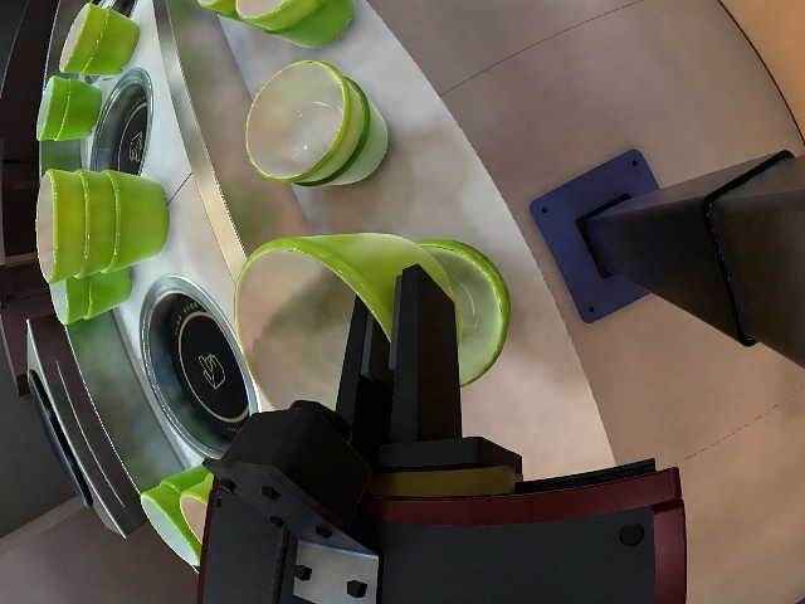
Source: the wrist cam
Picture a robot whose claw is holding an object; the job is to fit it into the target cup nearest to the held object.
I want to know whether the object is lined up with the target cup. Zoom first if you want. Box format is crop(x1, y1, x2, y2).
crop(230, 140, 570, 480)
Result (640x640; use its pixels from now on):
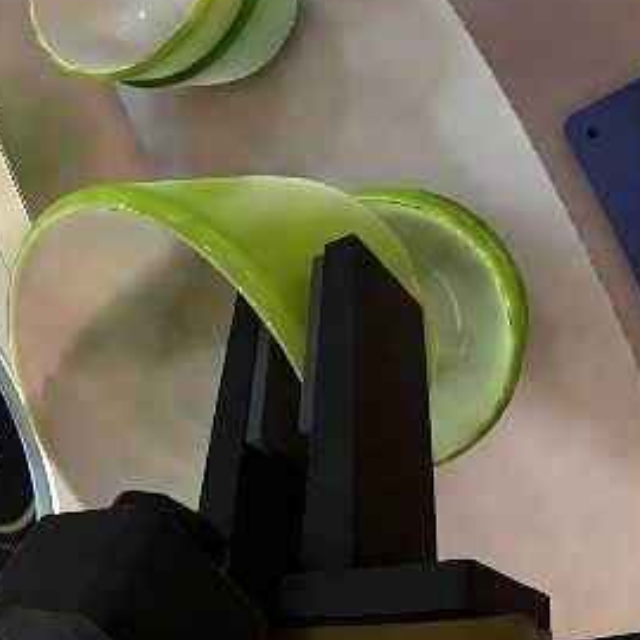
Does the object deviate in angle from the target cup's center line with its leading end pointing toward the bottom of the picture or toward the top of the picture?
up
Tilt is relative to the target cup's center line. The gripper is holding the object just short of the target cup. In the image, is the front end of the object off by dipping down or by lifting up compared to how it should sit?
up
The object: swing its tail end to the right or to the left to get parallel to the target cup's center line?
right
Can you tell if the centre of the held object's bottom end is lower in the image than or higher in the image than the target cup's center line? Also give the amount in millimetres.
higher, 15.5 mm
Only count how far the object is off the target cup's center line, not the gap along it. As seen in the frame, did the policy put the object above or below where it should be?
Above
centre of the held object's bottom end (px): (300, 323)
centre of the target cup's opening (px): (371, 341)
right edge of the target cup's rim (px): (512, 353)
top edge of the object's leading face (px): (285, 176)
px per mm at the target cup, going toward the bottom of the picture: 2.6
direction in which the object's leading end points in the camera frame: [0.51, -0.33, 0.79]
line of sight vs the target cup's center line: 22°
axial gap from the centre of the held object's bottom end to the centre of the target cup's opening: 43.7 mm
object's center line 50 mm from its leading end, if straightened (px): (221, 367)
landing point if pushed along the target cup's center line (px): (345, 298)
